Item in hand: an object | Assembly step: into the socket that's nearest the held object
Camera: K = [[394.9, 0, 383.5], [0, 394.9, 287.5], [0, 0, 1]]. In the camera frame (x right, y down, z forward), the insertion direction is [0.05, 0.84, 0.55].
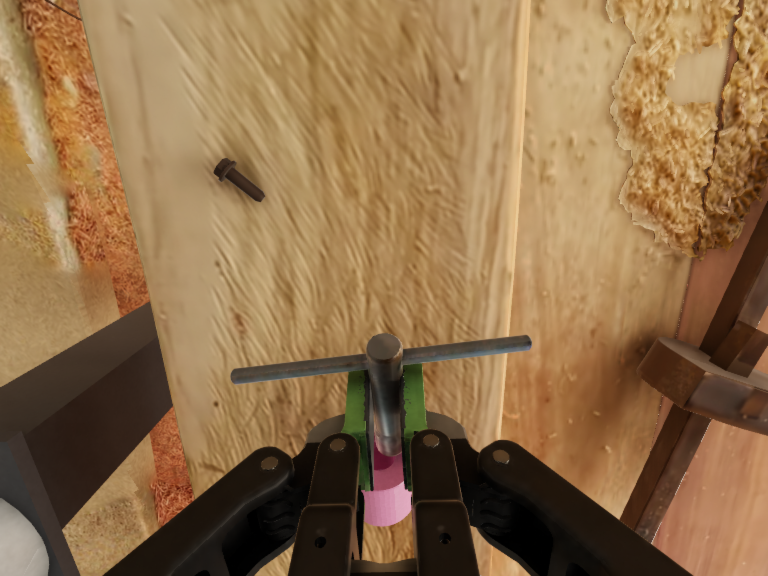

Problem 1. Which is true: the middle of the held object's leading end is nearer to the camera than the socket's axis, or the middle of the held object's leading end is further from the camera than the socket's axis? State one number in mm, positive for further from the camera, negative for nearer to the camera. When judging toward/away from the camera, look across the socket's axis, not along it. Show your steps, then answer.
Leading end at [391, 442], socket at [379, 455]
Gap along the axis ≈ 3.0 mm
Pushed straight in, it lands at [391, 446]
Its miss has a component of 8.2 px further from the camera
Scale that way ≈ 1.85 px/mm
Offset = 8.2 / 1.85 = 4.4 mm
=> 4.4

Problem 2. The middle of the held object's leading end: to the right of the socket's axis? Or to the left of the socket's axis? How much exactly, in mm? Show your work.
Leading end at [391, 442], socket at [379, 455]
Gap along the axis ≈ 3.0 mm
Pushed straight in, it lands at [391, 446]
Its miss has a component of 12.7 px to the right
Scale that way ≈ 2.08 px/mm
Offset = 12.7 / 2.08 = 6.1 mm
=> Right, 6.1 mm

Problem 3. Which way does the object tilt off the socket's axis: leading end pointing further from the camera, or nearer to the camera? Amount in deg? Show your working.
If it were straight, the object would be seen about 35° from end-on
It's seen about 24° from end-on
Its tail end leans 35 - 24 = 11° nearer to the camera, so its leading end points further from the camera
=> Further, 11°

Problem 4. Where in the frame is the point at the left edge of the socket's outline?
[362, 456]

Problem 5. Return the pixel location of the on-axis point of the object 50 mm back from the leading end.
[386, 387]

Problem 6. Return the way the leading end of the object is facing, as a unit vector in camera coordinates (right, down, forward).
[0.05, 0.71, 0.71]

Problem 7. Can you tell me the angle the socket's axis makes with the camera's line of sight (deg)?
34°

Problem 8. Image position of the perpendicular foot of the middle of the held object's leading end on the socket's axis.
[378, 451]
